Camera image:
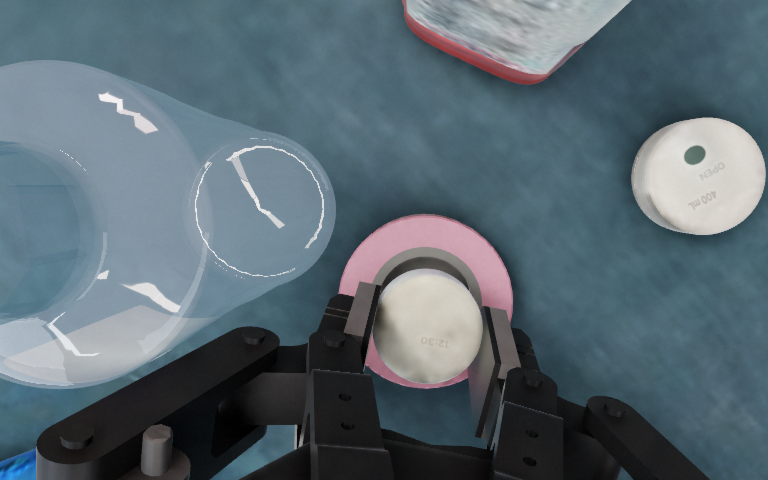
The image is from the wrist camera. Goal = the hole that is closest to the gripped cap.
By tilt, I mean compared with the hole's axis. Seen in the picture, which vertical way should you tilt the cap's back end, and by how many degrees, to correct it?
Down, 2°

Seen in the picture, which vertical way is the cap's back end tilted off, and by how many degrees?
Up, 2°

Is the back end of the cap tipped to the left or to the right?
right
